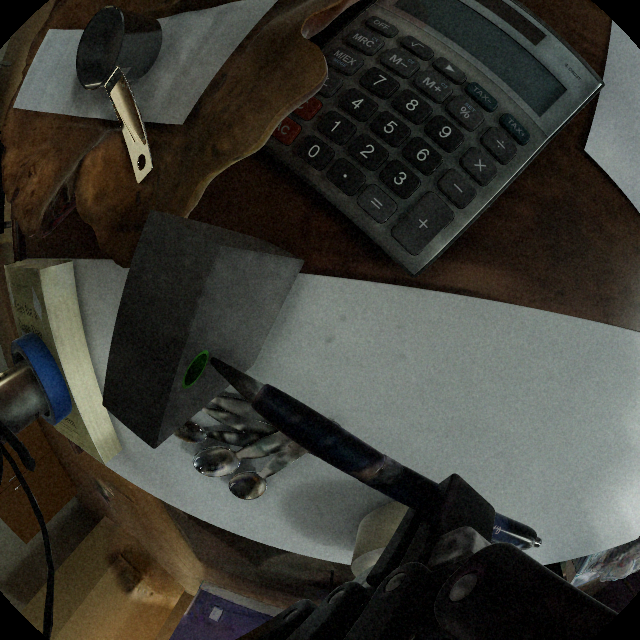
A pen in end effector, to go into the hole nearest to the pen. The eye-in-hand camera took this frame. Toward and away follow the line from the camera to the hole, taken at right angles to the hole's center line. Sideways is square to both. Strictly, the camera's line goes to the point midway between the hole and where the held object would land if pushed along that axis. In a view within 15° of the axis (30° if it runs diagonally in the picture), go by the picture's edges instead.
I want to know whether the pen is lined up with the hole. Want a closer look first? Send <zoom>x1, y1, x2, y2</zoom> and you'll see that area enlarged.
<zoom>170, 300, 320, 450</zoom>
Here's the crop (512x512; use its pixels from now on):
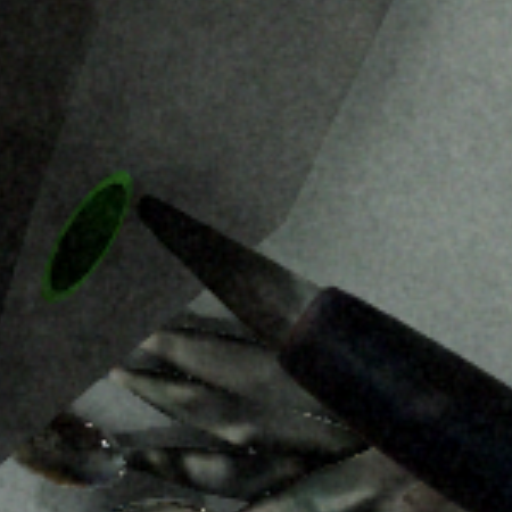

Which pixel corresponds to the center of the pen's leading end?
(138, 201)

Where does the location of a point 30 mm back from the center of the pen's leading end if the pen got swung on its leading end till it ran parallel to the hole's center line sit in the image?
(459, 392)

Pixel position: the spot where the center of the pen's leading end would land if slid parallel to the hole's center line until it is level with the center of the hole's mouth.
(118, 188)

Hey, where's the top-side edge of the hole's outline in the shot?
(121, 184)

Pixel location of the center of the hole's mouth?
(88, 238)

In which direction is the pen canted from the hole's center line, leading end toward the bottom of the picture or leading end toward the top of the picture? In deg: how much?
Up, 5 degrees

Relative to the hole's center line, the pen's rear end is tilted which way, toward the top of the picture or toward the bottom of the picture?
Down

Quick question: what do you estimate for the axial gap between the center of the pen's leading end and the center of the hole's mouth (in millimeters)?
2.1 mm

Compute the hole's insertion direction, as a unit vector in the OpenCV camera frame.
[-0.87, -0.48, 0.05]

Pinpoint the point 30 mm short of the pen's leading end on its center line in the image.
(441, 419)

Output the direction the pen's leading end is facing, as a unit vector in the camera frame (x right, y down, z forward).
[-0.82, -0.56, 0.05]
